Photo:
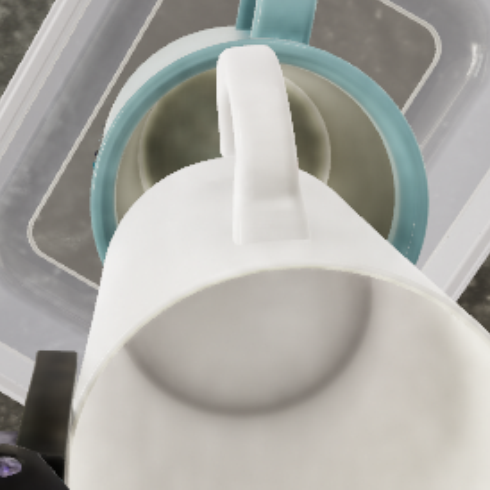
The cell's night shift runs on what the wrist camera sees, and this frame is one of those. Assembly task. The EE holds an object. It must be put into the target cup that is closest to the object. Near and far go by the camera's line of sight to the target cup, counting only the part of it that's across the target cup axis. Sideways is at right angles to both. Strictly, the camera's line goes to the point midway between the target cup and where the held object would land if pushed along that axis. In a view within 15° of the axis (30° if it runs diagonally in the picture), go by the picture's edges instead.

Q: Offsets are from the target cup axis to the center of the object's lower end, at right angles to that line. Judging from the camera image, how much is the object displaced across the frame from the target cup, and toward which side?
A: 11 mm toward the left
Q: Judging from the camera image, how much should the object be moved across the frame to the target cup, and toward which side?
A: 11 mm toward the right
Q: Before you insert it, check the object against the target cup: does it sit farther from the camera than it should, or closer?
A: Farther
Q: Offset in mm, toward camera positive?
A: -16 mm
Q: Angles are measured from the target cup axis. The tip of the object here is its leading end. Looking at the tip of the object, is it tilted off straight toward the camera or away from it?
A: Toward
